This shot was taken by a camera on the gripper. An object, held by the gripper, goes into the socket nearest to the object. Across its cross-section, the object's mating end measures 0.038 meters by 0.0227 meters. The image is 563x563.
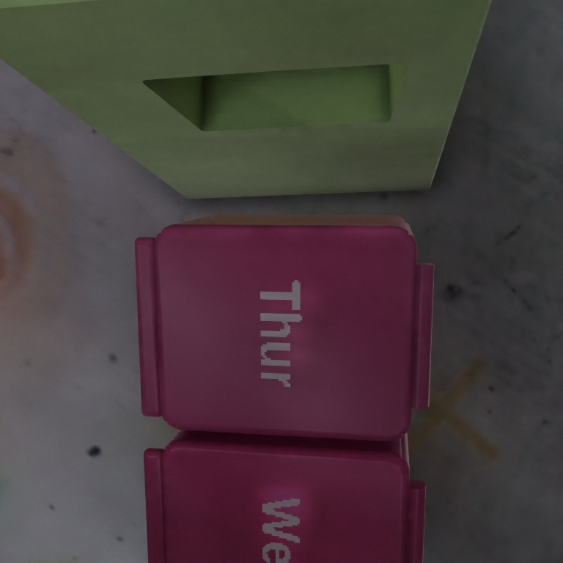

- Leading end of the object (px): (293, 219)
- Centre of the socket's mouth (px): (282, 102)
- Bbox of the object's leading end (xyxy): [153, 213, 415, 226]
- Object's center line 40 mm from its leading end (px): (294, 486)
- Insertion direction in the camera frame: [-0.01, -1.00, 0.10]
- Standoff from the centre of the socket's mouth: 21.5 mm
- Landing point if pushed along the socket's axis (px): (292, 70)
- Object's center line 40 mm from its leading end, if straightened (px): (296, 514)

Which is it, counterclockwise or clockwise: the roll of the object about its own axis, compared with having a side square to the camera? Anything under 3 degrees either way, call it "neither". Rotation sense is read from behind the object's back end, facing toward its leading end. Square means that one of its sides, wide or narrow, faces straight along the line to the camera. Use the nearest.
Counterclockwise

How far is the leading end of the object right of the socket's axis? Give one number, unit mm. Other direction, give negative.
1.5

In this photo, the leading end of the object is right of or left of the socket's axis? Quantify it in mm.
Right, 1.5 mm

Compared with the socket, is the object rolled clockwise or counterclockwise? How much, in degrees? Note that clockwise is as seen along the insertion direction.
Counterclockwise, 0.7 degrees

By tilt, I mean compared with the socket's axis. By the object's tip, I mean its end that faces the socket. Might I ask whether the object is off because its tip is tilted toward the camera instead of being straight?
Yes

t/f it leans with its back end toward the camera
false

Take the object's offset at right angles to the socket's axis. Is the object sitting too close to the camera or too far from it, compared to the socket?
Too close

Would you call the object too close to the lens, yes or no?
Yes
